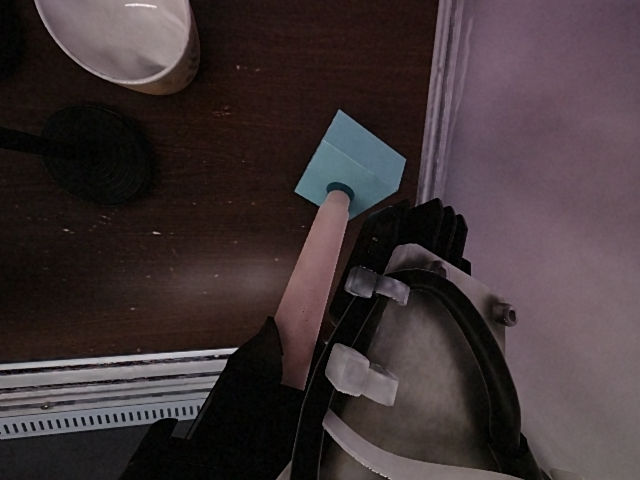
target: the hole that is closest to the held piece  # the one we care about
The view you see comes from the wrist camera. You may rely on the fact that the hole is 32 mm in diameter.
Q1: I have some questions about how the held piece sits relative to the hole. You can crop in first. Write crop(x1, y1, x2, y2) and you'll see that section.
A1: crop(250, 150, 400, 300)
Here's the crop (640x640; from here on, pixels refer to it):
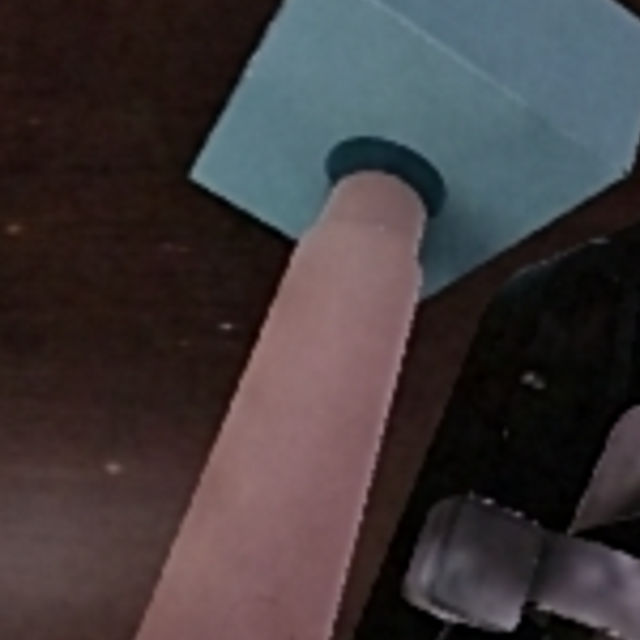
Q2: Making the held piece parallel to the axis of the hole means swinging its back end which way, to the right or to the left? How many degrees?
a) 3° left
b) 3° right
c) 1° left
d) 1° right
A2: a
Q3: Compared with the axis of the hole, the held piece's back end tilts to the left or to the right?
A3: right
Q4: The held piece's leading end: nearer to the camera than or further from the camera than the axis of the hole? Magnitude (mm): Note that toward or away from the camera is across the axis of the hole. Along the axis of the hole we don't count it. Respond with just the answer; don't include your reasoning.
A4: further, 3.4 mm
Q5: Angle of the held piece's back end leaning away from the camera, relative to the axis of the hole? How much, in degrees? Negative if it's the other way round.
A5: -10
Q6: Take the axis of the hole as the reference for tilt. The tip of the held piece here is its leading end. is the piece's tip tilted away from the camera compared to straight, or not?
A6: yes
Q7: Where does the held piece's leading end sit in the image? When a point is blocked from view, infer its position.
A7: [378, 206]
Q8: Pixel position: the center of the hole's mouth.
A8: [385, 182]
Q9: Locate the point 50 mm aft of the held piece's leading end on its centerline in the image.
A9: [325, 364]
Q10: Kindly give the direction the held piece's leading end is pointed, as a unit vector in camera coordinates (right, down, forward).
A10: [0.28, -0.81, 0.51]
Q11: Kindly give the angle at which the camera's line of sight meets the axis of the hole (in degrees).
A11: 54°
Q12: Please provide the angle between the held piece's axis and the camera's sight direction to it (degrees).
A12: 46°
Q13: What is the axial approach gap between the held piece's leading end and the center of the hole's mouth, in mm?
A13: 5.1 mm
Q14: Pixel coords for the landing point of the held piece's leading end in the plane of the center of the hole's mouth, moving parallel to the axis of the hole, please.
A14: [384, 191]
